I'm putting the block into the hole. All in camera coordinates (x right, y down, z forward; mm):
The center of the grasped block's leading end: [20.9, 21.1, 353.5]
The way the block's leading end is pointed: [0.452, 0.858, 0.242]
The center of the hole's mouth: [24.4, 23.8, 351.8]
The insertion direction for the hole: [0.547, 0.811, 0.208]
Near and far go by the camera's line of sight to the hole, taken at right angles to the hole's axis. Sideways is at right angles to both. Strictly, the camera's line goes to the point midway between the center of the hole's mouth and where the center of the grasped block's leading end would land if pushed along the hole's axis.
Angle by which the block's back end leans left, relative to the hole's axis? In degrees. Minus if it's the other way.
-6

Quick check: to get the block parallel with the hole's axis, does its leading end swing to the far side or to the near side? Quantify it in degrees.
Near side, 2 degrees

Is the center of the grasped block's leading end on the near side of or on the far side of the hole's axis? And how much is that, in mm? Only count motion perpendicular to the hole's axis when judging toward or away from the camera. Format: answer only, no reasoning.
Far side, 2.5 mm

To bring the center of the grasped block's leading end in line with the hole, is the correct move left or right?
Right
